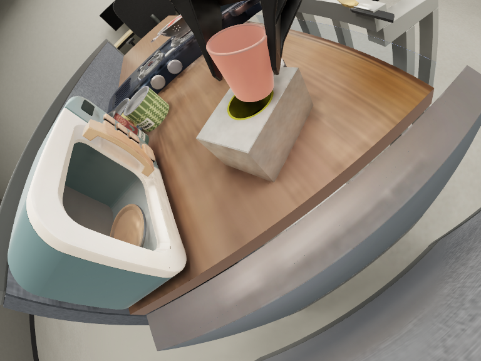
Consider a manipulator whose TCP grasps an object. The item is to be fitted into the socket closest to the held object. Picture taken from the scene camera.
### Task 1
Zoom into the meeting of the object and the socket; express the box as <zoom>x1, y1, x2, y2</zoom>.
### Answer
<zoom>170, 10, 300, 140</zoom>
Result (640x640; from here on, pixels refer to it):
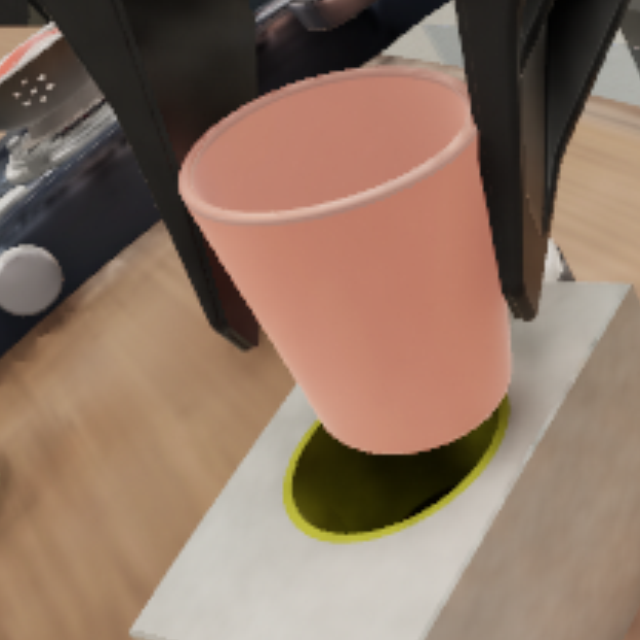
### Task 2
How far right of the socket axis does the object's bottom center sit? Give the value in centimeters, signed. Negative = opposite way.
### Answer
0.8
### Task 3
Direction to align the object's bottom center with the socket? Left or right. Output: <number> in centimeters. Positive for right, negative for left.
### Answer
-0.8
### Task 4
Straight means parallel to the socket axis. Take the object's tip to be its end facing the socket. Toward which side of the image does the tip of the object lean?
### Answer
Left
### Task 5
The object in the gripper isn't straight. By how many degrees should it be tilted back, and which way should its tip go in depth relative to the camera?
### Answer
7°, tip toward the camera
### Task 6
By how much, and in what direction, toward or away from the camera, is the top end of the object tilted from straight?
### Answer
7° toward the camera
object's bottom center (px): [416, 391]
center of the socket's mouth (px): [391, 444]
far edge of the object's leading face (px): [383, 341]
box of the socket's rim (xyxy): [291, 364, 499, 534]
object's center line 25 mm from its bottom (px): [378, 275]
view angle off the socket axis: 54°
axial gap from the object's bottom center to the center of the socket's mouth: 0.7 cm
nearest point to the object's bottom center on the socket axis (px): [373, 417]
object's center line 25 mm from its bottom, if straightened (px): [343, 282]
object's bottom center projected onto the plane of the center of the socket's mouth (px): [433, 418]
